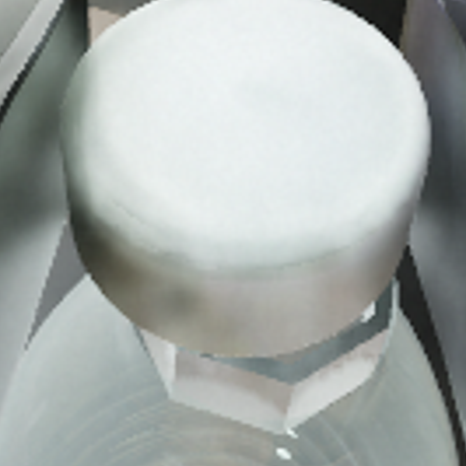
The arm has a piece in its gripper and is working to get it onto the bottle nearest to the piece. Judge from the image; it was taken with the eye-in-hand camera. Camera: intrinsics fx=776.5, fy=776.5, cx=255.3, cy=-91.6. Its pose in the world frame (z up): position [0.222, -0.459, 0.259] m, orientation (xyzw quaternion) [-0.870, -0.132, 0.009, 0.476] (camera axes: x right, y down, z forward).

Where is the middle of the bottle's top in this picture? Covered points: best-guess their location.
(268, 237)
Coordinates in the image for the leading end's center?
(241, 186)
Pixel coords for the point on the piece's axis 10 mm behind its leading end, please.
(245, 108)
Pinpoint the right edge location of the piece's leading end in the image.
(409, 213)
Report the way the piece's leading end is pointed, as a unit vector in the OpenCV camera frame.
[-0.05, 0.83, 0.56]
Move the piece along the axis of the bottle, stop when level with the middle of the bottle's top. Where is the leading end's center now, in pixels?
(237, 210)
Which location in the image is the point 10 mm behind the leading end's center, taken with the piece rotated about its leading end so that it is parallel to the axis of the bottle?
(253, 108)
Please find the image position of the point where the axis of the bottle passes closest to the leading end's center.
(272, 213)
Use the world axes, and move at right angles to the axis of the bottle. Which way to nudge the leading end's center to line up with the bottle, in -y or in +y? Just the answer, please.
-y
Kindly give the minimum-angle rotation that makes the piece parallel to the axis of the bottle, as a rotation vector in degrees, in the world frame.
[-1, 3, 0]
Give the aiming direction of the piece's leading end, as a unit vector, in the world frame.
[0.06, 0.02, -1.00]
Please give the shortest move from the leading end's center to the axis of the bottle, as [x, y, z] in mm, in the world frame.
[3.3, -1.8, 0.0]
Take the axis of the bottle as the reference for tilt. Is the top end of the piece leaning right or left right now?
Left
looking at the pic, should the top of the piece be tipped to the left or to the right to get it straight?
right
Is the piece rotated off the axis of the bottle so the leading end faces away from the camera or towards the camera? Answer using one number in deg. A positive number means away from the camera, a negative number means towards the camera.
1
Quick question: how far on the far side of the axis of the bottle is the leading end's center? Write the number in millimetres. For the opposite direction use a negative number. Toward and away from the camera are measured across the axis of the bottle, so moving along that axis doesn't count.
2.1
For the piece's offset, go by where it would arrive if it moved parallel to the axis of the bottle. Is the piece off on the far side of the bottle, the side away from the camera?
Yes
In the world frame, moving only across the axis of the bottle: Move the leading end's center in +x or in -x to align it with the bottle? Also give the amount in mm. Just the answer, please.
3.3 mm +x
